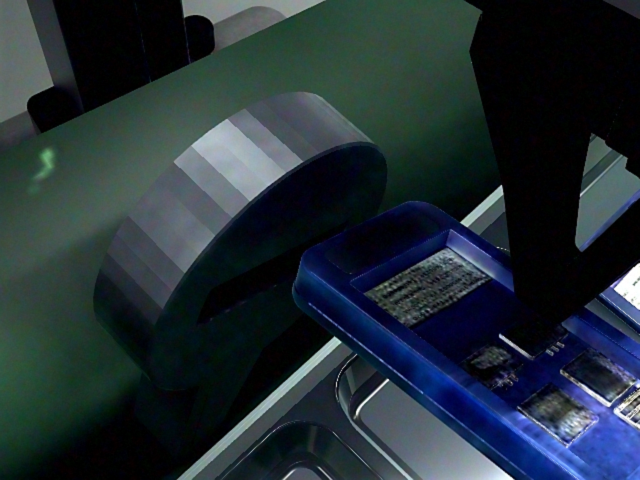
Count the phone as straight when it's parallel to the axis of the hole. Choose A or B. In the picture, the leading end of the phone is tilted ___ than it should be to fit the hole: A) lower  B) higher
A
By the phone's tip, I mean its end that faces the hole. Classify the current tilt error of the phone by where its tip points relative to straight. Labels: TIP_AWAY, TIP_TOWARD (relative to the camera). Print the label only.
TIP_AWAY
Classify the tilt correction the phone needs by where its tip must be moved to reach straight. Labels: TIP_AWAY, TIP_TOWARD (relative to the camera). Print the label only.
TIP_TOWARD
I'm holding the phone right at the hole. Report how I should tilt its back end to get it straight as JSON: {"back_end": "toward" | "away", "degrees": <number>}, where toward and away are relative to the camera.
{"back_end": "away", "degrees": 8}
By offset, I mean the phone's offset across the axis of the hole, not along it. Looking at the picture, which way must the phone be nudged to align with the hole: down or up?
Down
